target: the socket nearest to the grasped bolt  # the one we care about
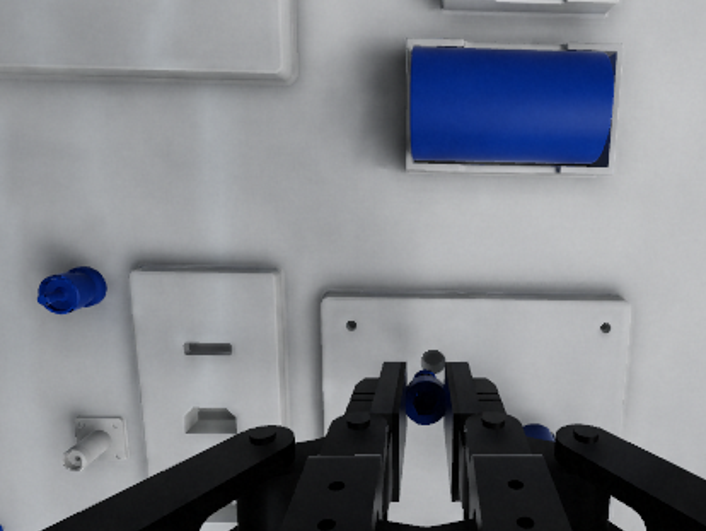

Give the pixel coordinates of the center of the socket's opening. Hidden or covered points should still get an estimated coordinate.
[432, 362]
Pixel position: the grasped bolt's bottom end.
[424, 381]
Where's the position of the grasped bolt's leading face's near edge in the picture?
[424, 369]
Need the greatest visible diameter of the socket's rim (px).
25 px
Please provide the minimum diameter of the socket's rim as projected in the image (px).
23 px
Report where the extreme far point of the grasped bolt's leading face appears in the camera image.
[424, 393]
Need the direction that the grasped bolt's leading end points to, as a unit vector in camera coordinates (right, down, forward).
[-0.05, -0.02, 1.00]
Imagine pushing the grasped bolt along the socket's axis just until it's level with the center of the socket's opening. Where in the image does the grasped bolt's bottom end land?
[425, 367]
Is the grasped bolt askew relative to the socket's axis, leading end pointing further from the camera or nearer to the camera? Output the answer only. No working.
Further
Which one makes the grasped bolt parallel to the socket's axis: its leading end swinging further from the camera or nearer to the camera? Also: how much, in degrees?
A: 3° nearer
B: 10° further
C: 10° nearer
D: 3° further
C
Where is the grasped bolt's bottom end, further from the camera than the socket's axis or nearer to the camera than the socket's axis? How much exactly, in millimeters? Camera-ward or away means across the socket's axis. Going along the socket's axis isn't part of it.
Further, 2 mm
